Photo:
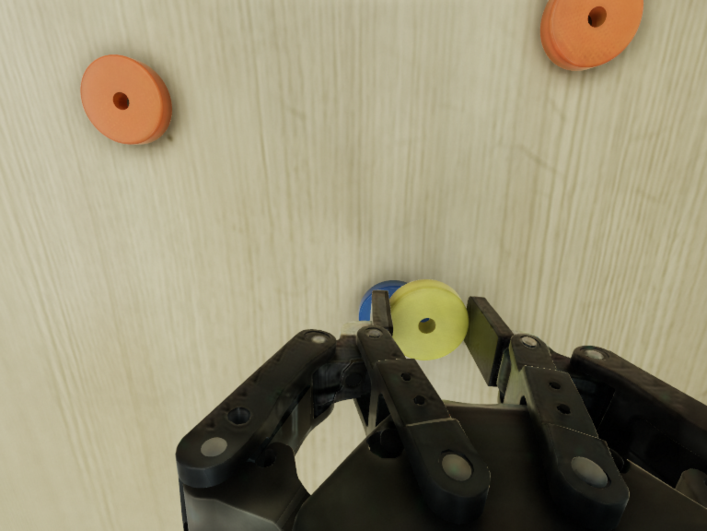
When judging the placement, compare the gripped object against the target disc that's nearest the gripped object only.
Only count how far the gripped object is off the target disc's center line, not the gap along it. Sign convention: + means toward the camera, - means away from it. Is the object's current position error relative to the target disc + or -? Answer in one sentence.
The error is +.
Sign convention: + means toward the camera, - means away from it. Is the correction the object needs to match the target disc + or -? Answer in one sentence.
The correction is -.
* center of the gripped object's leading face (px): (423, 315)
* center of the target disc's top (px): (394, 319)
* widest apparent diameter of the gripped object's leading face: 80 px
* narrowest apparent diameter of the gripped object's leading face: 70 px
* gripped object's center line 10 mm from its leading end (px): (427, 325)
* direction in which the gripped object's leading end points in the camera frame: [0.01, -0.34, 0.94]
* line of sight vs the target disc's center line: 27°
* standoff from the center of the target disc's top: 20.0 mm
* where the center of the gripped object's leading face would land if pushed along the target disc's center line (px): (417, 297)
